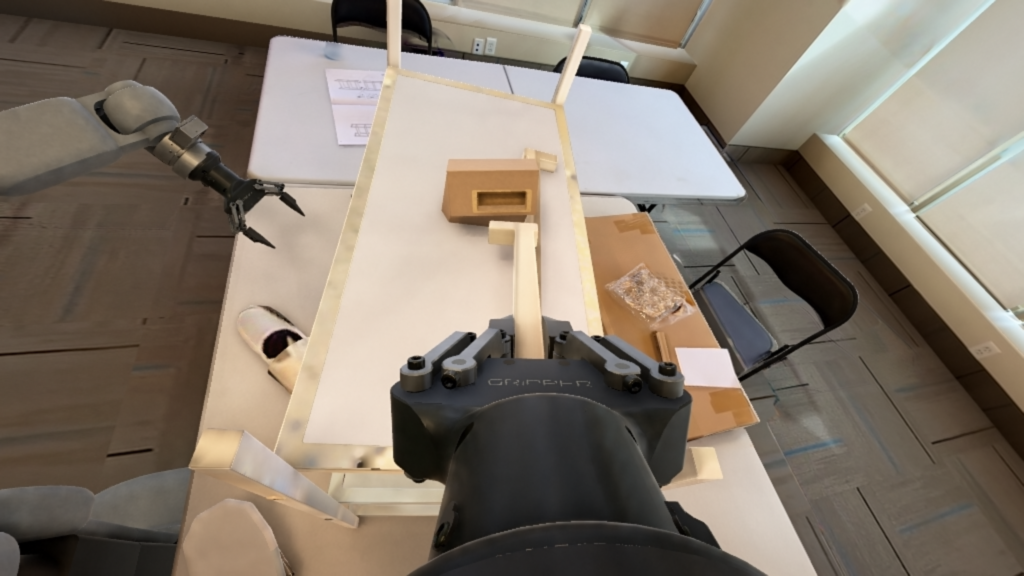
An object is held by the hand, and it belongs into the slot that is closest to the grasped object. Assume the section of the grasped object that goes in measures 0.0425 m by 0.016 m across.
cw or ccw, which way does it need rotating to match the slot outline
ccw

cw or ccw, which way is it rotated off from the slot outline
cw

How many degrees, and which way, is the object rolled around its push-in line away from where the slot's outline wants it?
3° clockwise.

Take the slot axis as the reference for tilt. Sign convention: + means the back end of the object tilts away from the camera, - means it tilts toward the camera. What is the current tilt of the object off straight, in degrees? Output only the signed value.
-4

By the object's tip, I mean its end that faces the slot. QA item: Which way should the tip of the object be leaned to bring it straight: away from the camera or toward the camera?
The tip should be leaned 4° toward the camera.

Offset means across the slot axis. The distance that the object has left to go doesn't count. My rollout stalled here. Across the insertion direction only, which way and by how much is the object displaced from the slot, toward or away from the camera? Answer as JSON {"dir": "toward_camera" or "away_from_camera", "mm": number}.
{"dir": "away_from_camera", "mm": 22.2}

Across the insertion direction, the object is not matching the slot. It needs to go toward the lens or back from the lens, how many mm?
Toward the lens, 22.2 mm.

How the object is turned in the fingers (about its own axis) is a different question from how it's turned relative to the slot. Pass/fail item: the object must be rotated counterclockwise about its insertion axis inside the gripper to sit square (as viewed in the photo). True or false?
True

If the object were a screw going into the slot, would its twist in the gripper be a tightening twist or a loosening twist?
It would be a tightening twist of 2 degrees.

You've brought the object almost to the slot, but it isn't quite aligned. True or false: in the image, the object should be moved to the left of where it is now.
True

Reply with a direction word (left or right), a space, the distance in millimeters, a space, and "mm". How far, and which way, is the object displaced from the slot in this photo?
right 6.4 mm

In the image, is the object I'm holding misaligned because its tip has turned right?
Yes

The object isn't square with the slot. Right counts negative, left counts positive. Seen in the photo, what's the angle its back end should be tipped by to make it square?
-4°
